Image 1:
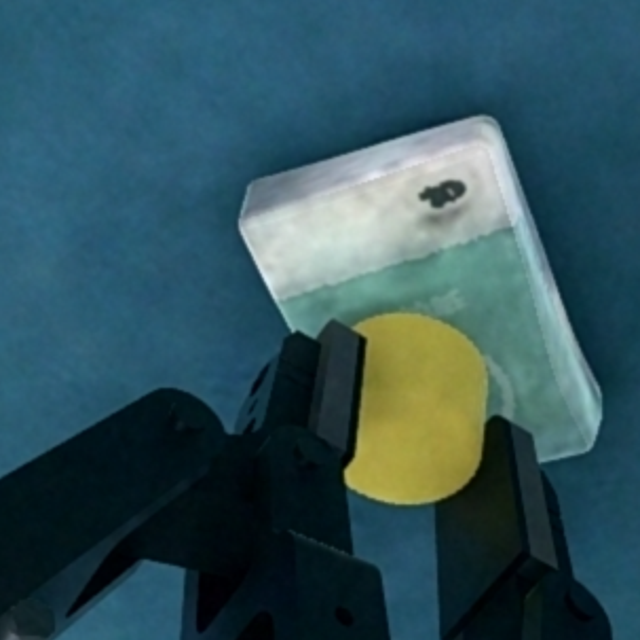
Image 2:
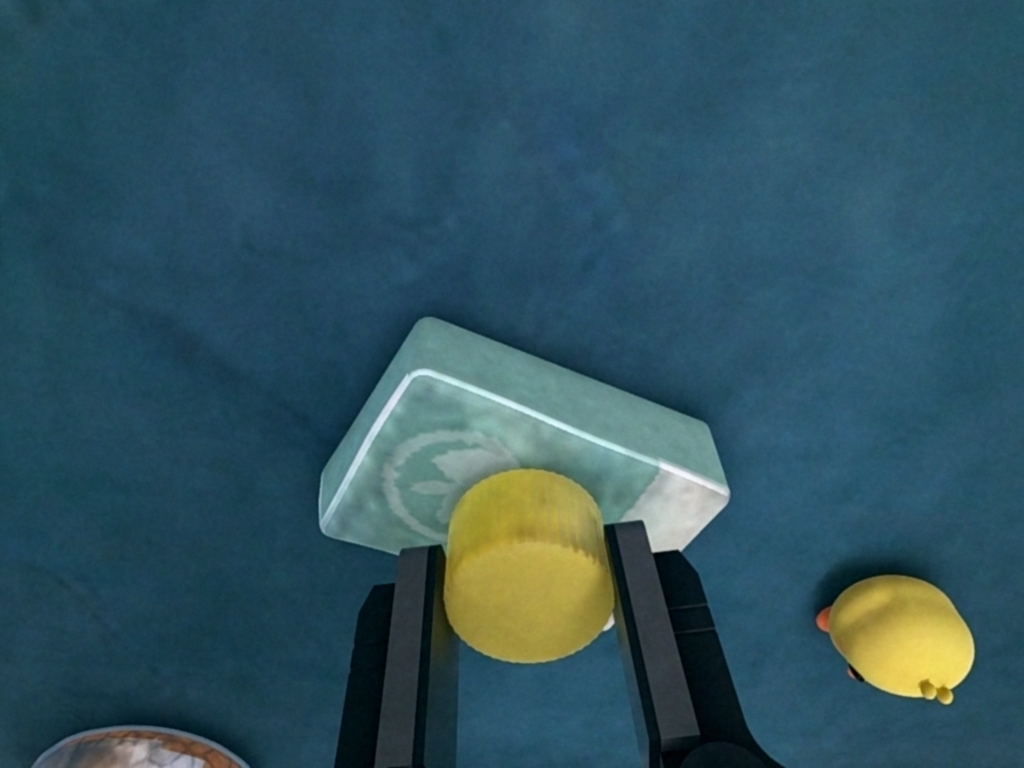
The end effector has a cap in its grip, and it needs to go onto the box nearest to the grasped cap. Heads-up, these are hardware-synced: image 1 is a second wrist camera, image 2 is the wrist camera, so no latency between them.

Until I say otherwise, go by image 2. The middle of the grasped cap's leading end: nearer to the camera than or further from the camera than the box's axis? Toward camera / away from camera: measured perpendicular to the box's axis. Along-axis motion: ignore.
nearer

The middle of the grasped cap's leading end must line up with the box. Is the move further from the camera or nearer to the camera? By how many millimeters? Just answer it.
further, 4.1 mm

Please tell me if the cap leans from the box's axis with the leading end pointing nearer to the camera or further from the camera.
further

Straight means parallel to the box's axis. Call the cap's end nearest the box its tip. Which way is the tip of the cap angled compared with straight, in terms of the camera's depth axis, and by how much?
Away from the camera, 6°
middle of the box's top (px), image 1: (424, 341)
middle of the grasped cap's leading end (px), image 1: (408, 373)
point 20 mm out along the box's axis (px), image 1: (418, 407)
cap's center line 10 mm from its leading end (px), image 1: (402, 410)
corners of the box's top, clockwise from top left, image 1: (233, 222), (484, 143), (601, 453), (374, 502)
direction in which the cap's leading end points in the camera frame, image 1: [0.17, -0.53, 0.83]
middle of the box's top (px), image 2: (524, 522)
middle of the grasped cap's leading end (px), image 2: (526, 530)
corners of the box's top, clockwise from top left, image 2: (412, 364), (736, 500), (606, 635), (316, 543)
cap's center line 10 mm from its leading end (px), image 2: (527, 567)
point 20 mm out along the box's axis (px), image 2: (530, 602)
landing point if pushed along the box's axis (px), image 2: (524, 508)
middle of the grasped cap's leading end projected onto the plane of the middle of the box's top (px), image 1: (410, 354)

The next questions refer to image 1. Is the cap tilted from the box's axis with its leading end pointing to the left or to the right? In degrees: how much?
right, 2°

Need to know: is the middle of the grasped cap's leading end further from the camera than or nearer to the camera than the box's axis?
further
